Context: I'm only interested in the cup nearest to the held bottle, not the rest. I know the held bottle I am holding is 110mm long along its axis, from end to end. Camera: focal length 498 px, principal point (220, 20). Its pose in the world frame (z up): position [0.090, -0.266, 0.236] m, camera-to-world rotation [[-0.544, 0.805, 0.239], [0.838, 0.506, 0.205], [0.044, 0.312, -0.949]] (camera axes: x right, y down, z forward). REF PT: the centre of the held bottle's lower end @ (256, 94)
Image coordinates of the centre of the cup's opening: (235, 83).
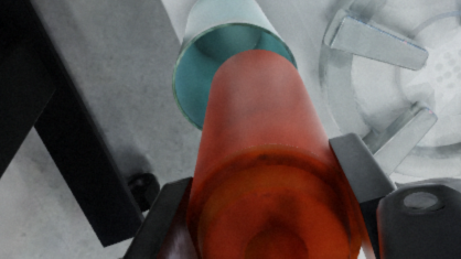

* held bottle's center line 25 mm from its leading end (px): (259, 120)
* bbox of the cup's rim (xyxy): [175, 26, 295, 136]
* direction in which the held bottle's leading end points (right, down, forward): [0.03, -0.18, 0.98]
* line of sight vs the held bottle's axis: 19°
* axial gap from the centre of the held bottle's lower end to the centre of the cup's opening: 5 mm
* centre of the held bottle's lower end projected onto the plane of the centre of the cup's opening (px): (255, 88)
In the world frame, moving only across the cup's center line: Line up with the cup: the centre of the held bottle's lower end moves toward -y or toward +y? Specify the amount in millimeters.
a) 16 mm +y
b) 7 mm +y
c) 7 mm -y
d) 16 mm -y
c
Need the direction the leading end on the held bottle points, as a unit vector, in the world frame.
[0.07, 0.14, -0.99]
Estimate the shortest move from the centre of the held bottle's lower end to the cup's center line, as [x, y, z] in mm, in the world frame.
[2.3, -7.2, 0.0]
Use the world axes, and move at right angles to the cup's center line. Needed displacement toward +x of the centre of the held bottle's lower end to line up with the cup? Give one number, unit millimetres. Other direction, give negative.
+2
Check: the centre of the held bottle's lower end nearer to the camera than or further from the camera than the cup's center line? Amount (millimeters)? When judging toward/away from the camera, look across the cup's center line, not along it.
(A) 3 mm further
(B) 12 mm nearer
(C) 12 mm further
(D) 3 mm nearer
A
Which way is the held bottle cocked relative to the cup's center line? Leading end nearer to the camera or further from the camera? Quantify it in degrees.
9° further
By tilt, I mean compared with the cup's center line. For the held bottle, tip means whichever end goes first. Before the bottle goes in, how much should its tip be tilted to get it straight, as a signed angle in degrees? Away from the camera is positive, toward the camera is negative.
-9°
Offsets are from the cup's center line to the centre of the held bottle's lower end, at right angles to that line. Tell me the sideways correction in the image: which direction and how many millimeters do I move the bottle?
Left, 7 mm
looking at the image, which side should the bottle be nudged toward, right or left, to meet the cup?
left
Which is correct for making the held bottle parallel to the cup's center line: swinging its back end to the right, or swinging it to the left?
right
